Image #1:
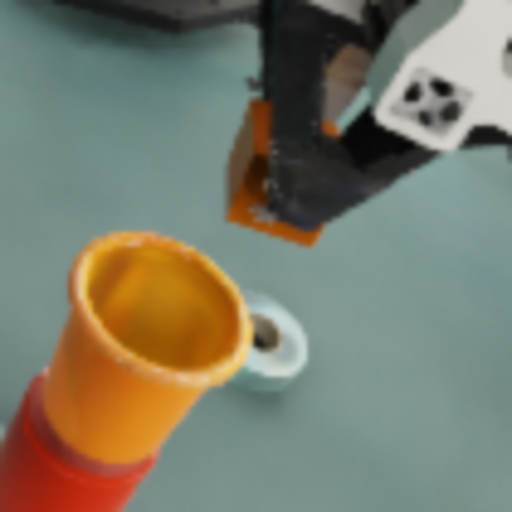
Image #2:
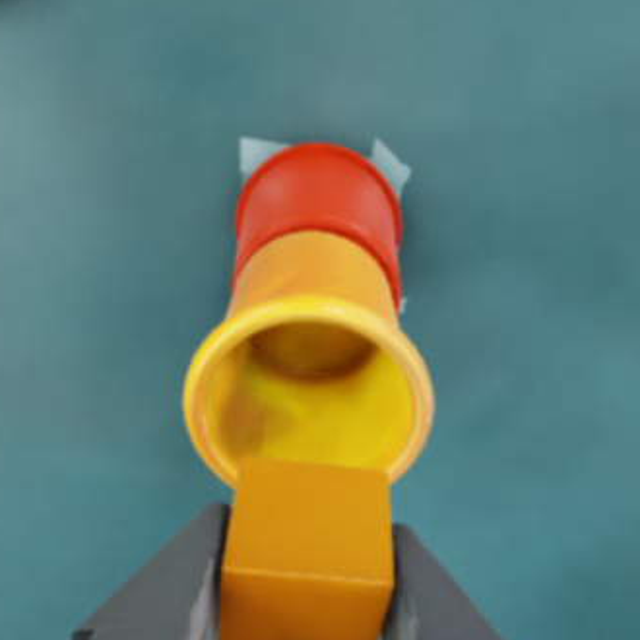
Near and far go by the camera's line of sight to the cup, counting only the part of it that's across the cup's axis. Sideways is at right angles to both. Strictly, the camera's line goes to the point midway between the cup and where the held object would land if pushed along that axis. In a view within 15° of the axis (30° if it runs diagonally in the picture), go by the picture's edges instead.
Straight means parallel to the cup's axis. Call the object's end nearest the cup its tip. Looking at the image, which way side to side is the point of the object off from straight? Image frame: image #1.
Right
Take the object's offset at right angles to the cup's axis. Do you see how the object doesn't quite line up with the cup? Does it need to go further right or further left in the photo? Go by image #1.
It needs to go further left.
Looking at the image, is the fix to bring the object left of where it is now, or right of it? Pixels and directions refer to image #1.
The fix is to bring it left.
